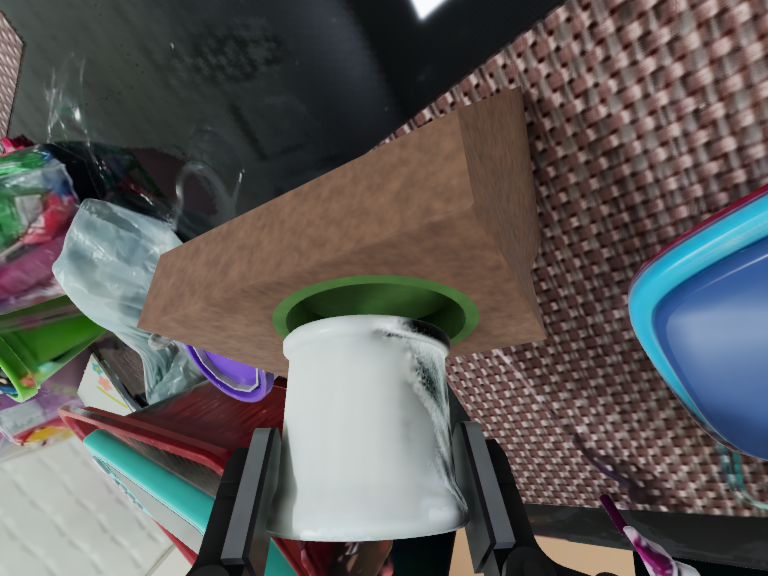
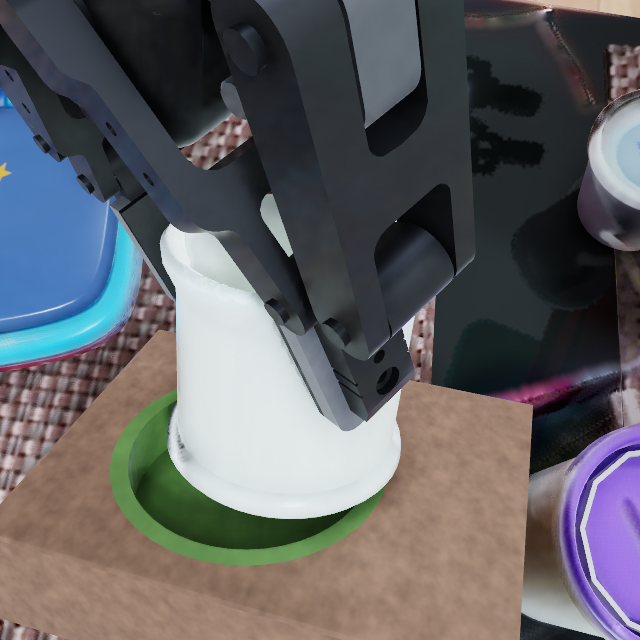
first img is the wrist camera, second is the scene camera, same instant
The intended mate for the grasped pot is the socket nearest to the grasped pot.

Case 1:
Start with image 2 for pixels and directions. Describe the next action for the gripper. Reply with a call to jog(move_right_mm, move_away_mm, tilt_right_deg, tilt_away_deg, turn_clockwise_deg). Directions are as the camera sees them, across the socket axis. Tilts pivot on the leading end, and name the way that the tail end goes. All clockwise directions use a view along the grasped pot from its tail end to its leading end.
jog(-9.2, -3.1, -3, -2, 0)
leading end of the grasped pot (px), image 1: (367, 343)
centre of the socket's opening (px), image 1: (376, 327)
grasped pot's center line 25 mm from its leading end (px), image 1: (367, 408)
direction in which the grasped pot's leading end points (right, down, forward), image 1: [-0.02, -0.90, 0.43]
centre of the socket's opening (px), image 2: (251, 453)
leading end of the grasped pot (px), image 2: (284, 438)
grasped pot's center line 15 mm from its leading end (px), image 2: (288, 395)
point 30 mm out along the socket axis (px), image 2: (250, 366)
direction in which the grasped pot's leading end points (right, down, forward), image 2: [-0.09, 0.87, 0.49]
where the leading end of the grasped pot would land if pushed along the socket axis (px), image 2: (284, 446)
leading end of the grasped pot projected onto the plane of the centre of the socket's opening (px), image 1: (367, 336)

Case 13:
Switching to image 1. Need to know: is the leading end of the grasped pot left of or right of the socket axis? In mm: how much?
3 mm left

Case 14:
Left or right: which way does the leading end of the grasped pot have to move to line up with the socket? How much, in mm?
3 mm right
